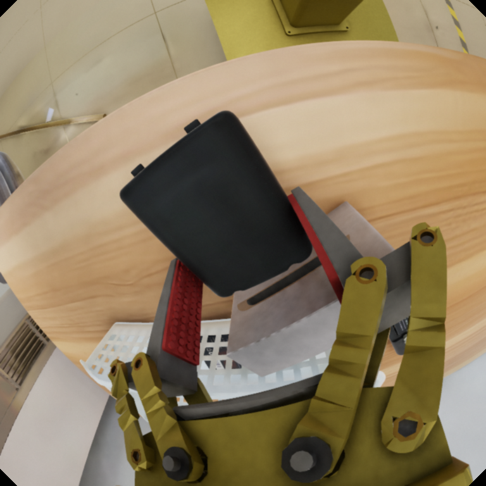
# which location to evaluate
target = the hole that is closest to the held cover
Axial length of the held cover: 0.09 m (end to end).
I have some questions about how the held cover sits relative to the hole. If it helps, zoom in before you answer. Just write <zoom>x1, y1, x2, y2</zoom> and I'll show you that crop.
<zoom>100, 60, 400, 360</zoom>
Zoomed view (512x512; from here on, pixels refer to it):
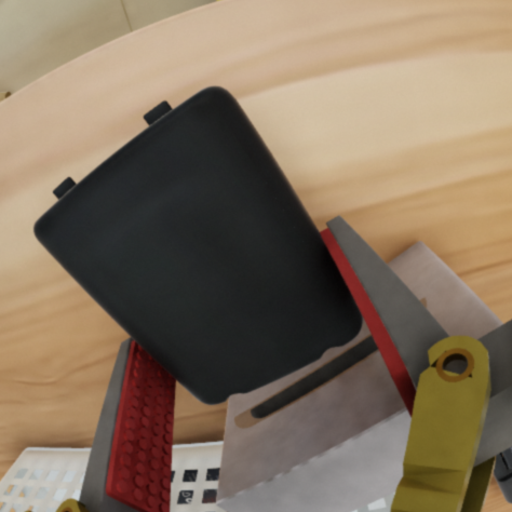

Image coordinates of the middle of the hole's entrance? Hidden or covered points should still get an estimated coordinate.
(325, 373)

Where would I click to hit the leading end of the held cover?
(283, 373)

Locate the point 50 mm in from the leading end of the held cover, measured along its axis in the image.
(195, 265)

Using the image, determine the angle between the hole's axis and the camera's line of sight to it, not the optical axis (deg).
55°

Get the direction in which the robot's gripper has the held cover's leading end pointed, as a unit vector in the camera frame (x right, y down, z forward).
[0.54, 0.67, 0.51]

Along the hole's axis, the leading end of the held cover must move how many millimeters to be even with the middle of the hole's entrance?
9.7 mm

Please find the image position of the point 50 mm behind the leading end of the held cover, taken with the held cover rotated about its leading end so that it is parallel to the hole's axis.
(179, 267)

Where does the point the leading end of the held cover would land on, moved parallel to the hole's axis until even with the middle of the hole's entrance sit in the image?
(300, 390)

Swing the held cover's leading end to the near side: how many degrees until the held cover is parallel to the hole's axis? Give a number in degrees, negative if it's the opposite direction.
11

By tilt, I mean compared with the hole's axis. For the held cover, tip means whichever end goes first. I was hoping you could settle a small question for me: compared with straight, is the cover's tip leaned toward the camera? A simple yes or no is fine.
No

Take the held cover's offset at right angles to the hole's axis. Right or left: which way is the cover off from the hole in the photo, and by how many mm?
Left, 10.5 mm

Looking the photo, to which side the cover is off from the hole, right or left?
Left

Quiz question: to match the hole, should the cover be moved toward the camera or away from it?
Toward it

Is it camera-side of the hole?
No.

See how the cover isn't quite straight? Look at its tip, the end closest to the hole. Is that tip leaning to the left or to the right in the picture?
Left

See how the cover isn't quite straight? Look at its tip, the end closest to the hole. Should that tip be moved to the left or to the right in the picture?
Right
